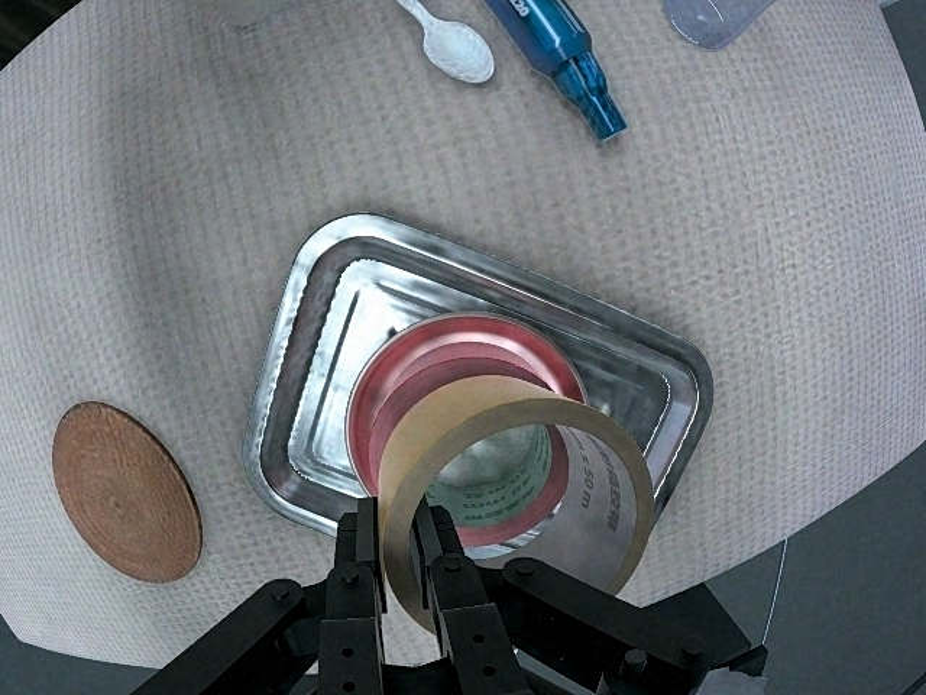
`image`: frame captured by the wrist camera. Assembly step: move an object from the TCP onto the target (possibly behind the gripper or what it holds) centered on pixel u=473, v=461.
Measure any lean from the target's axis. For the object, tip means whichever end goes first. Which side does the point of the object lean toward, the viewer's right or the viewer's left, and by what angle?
The viewer's left, 10°
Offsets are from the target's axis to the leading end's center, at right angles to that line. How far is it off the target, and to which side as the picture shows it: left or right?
4.4 mm to the right
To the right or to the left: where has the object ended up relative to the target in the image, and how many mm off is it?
To the right, 4.4 mm
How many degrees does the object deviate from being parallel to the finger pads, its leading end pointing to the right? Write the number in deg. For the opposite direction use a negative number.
0
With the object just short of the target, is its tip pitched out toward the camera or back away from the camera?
Back away from the camera
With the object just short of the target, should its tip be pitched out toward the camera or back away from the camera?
Out toward the camera
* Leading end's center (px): x=487, y=481
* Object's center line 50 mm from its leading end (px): x=524, y=532
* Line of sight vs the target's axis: 24 degrees
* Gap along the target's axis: 25.7 mm
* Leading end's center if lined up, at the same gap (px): x=477, y=485
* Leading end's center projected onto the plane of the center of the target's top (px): x=482, y=457
